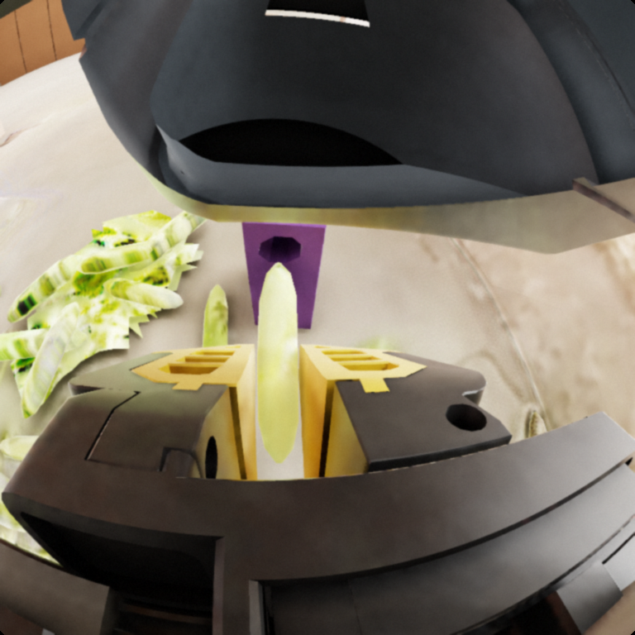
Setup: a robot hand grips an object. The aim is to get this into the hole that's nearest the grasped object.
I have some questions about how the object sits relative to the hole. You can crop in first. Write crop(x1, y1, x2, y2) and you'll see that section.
crop(220, 190, 410, 380)
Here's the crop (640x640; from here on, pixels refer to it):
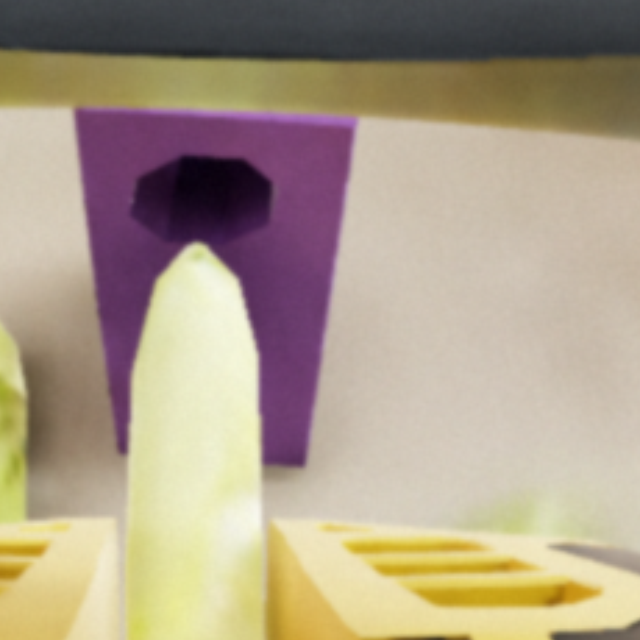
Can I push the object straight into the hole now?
No. Swing the object's rear end 6° left and 14° to the near side, pivoting on its leading end. Then push it straight in.
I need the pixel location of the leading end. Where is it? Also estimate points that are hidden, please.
(196, 246)
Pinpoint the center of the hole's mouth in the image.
(203, 202)
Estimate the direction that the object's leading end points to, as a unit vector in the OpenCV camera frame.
[-0.03, -0.95, 0.30]
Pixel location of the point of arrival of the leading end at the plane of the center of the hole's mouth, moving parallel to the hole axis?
(202, 201)
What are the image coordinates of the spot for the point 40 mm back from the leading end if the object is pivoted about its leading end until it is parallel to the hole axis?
(155, 576)
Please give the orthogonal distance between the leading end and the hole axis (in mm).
0.1 mm
